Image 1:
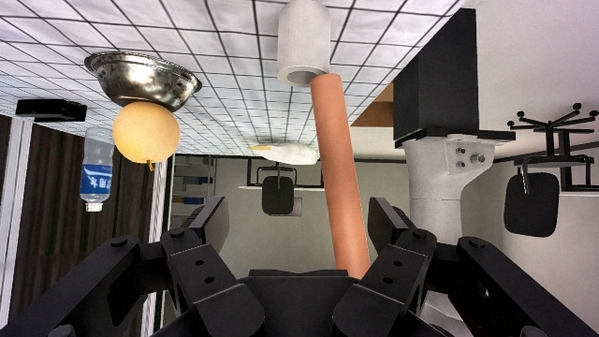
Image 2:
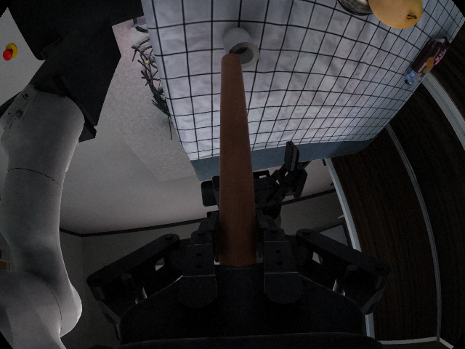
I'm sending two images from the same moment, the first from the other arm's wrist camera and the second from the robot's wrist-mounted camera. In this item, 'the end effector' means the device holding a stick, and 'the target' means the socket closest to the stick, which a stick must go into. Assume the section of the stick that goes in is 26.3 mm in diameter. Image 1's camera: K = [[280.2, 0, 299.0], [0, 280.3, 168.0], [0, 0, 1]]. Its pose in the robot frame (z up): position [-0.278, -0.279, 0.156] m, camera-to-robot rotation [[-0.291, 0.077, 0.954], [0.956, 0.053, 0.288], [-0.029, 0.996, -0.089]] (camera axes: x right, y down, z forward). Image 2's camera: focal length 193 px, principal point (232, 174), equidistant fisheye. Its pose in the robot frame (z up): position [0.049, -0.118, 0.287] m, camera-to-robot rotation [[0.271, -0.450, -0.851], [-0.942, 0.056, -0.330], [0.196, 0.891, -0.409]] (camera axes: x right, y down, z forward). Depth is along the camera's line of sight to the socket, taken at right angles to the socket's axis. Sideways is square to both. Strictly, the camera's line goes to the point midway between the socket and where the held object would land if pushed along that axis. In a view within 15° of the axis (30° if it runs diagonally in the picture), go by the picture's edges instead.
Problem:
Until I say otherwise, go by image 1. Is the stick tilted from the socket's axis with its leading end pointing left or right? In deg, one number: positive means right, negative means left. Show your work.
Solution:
Leading end at (325, 79)
50 mm back along its center line: (334, 139)
If it were straight, that would be at (323, 140)
The difference has a component of 10.8 px right
At about 1.26 px/mm, that's 10.8 / 1.26 = 8.6 mm
Its back end leans asin(8.6 / 50) = 10° that way, so its leading end points left
Answer: -10
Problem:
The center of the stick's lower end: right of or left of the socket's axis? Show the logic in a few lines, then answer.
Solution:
Leading end at (325, 79), socket at (303, 77)
Gap along the axis ≈ 2.7 mm
Pushed straight in, it lands at (325, 76)
Its miss has a component of 22.2 px right
Scale that way ≈ 1.22 px/mm
Offset = 22.2 / 1.22 = 18.2 mm
Answer: Right
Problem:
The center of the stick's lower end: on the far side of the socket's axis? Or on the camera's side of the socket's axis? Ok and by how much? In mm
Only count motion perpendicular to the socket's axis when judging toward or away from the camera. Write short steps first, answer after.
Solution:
Image 1: leading end at (325, 79), socket at (303, 77)
Image 2: leading end at (230, 60), socket at (243, 55)
Let g be the gap along the axis, d the offset away from image 1's camera, and s the offset to the right in image 1
s ≈ 18.1 mm
In image 1 it looks 0.7 mm out along the axis: 0.92 g + 0.39 d - 0.02 s = 0.7
In image 2 it looks -0.8 mm out along the axis: 0.55 g - 0.78 d - 0.3 s = -0.8
Solving: g = 2.8 mm, d = -3.9 mm
Answer: 3.9 mm to the camera's side
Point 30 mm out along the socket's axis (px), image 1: (301, 113)
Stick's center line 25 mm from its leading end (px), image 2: (231, 71)
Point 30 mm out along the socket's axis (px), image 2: (249, 67)
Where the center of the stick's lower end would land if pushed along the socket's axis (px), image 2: (230, 59)
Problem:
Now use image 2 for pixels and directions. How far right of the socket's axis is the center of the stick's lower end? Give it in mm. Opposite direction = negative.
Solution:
-18.5
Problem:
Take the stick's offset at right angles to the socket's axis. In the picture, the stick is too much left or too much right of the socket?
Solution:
Too much left
